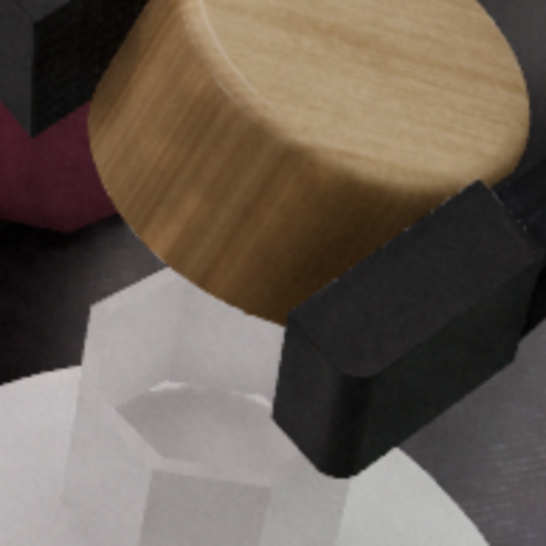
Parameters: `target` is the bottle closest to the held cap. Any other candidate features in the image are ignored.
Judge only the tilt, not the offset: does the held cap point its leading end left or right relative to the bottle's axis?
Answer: left
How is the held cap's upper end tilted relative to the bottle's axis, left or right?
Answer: right
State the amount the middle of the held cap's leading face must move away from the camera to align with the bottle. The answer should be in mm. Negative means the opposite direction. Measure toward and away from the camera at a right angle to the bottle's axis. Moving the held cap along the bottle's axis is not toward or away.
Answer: 0
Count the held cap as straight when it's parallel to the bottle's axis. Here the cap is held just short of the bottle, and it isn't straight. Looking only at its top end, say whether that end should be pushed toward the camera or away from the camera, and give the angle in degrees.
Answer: Toward the camera, 5°
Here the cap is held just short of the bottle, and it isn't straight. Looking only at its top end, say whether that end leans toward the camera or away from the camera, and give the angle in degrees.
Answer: Away from the camera, 5°
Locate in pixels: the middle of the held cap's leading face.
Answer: [264, 186]
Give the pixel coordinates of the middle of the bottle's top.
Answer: [224, 371]
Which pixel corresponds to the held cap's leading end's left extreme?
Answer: [88, 105]
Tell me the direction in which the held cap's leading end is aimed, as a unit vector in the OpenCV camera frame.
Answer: [-0.46, 0.68, 0.58]
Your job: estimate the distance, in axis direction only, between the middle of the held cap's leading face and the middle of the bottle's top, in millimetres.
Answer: 21
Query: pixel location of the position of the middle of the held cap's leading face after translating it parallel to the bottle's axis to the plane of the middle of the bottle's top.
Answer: [226, 369]
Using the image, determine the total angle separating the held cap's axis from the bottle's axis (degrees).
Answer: 18
